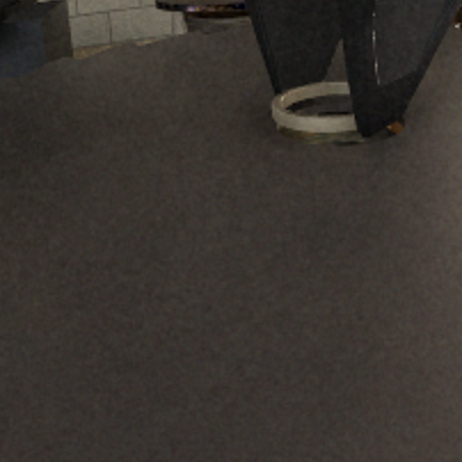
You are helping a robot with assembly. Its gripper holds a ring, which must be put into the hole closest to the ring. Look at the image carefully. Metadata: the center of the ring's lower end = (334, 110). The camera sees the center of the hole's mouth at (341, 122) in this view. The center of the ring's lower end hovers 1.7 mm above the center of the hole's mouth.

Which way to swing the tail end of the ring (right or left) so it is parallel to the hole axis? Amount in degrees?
Right, 2 deg

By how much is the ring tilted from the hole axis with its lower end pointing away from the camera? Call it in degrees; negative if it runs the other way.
1

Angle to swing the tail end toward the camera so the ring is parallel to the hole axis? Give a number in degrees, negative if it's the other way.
-1

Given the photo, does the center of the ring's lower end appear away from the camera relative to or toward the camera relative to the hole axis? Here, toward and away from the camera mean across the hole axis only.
Away

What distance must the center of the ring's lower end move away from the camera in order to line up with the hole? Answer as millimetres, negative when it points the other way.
-4

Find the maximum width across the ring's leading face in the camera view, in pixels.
124 px

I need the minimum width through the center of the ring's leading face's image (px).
40 px

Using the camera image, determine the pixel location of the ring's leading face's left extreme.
(272, 114)

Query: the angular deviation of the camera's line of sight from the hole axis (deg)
71 deg

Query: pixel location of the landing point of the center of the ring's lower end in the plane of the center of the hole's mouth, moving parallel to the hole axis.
(334, 117)
